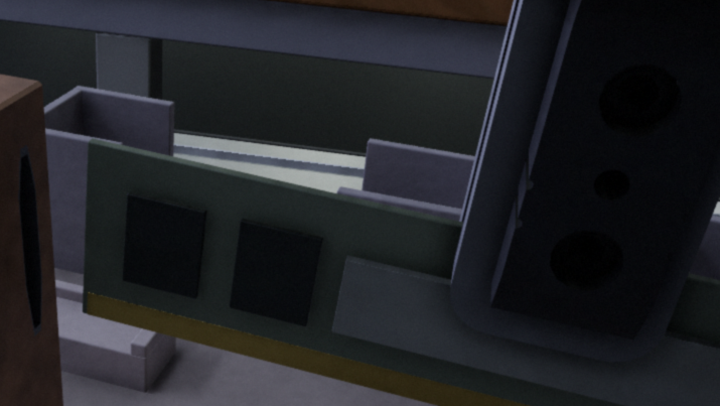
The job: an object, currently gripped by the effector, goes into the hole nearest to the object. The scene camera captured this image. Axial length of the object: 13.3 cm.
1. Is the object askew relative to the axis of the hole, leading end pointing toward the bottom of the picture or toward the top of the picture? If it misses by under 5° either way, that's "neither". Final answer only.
neither
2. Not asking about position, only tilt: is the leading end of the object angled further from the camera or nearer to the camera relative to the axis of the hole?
Nearer
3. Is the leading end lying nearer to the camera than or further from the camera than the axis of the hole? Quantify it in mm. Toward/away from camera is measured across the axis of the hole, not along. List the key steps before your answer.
Leading end at x=86, y=229, hole at x=31, y=245
Gap along the axis ≈ 8.3 mm
Pushed straight in, it lands at x=28, y=216
Its miss has a component of 8.9 px nearer to the camera
Scale that way ≈ 3.76 px/mm
Offset = 8.9 / 3.76 = 2.4 mm
Final answer: 2.4 mm nearer
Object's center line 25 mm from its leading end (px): x=275, y=275
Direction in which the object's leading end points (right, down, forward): [-0.96, -0.23, 0.16]
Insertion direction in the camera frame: [-0.94, -0.20, 0.27]
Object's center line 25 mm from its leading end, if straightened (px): x=272, y=270
